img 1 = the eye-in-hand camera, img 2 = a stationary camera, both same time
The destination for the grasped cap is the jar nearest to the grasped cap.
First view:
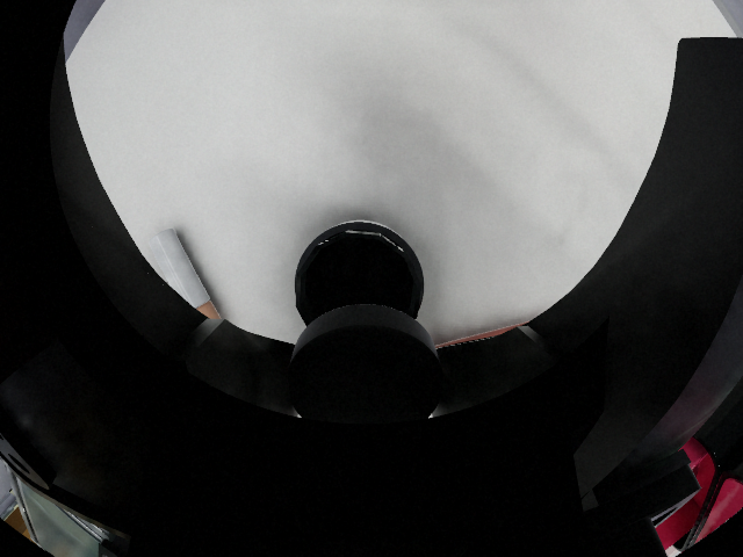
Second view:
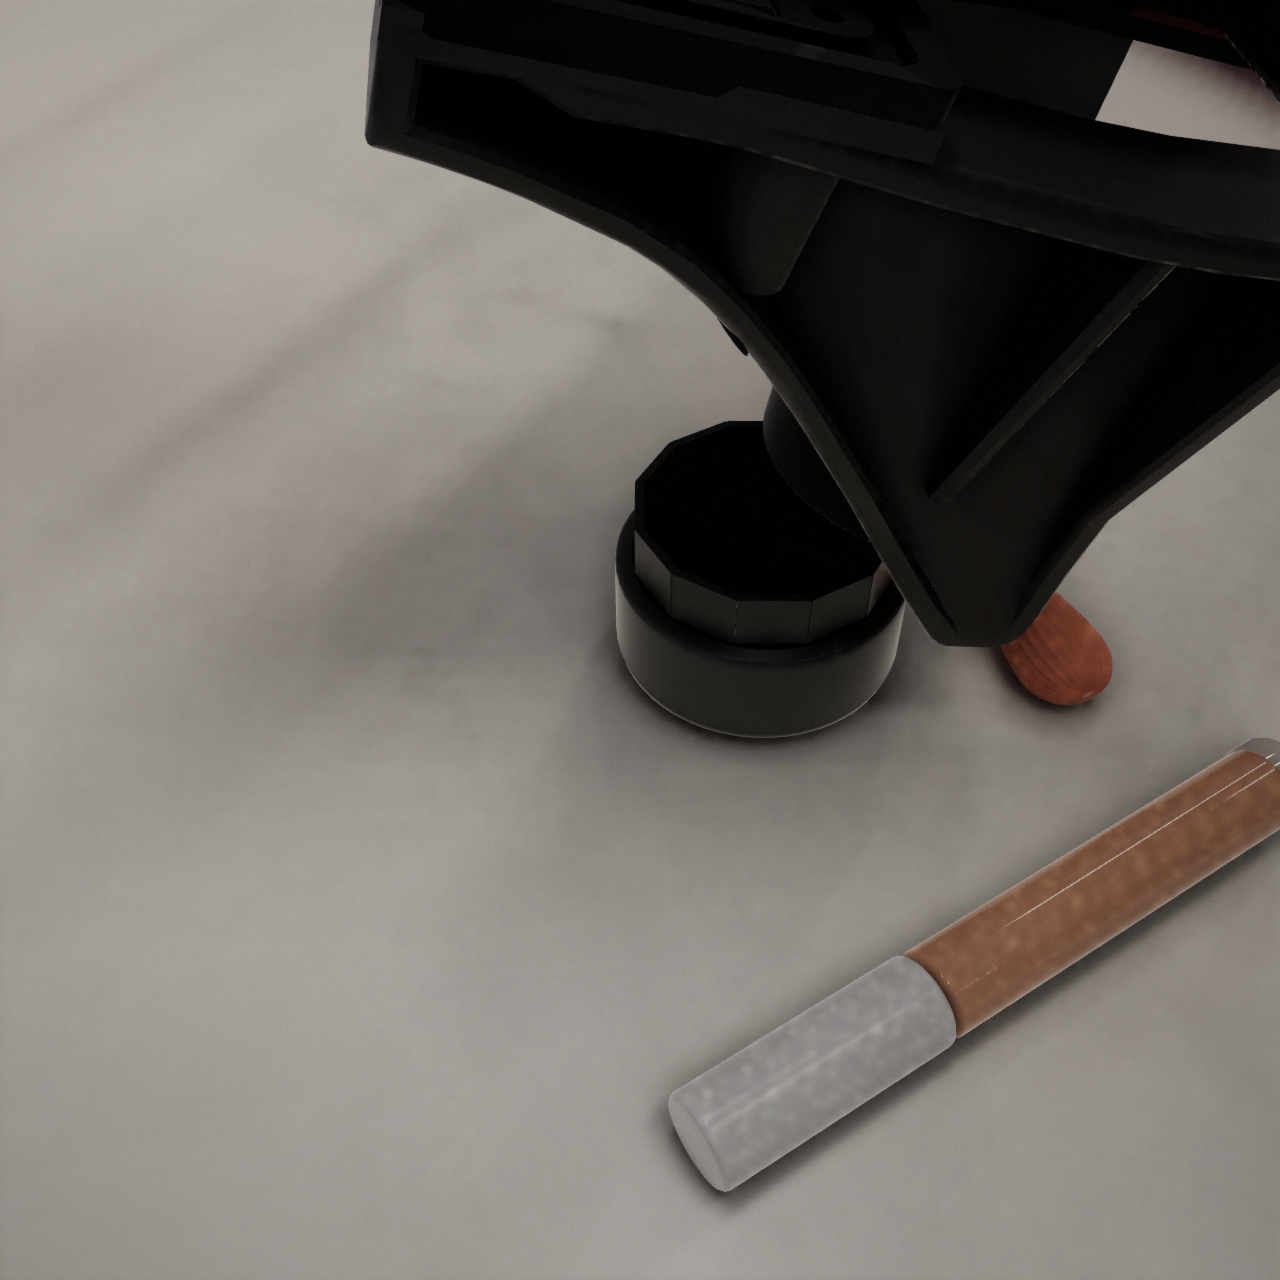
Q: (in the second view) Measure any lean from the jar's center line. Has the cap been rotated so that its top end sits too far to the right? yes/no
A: yes
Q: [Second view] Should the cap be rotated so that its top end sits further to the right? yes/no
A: no
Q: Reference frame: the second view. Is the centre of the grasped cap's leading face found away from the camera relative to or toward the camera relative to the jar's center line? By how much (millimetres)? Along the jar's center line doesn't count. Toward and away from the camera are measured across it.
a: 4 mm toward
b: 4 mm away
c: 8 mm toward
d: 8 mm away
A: d
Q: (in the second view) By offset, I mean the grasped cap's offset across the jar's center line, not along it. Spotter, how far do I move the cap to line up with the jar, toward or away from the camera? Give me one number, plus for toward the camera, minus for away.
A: +8 mm
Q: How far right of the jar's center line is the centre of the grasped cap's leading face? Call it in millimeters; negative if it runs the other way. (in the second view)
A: 21
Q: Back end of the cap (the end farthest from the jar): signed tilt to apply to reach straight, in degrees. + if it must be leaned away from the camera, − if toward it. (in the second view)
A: -4°
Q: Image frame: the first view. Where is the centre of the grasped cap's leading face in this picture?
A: (364, 367)
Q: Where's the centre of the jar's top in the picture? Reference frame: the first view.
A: (357, 296)
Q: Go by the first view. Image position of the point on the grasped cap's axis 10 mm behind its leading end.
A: (365, 387)
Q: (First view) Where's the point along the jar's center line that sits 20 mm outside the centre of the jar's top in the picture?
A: (354, 316)
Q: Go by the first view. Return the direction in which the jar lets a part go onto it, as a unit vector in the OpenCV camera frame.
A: [0.00, -0.21, 0.98]
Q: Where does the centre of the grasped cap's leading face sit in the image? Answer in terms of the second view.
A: (914, 458)
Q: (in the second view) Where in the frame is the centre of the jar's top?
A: (767, 505)
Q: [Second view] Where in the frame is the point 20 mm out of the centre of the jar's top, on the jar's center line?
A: (776, 401)
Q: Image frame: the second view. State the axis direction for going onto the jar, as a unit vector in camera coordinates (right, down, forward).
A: [0.00, 0.67, 0.74]
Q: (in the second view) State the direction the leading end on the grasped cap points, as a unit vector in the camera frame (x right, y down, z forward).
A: [-0.19, 0.69, 0.70]
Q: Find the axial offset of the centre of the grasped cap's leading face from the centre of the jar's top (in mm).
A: 6 mm
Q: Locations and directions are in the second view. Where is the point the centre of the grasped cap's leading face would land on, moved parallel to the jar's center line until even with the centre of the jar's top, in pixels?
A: (908, 486)
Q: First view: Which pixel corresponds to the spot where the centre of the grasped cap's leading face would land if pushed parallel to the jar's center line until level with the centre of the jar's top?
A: (365, 359)
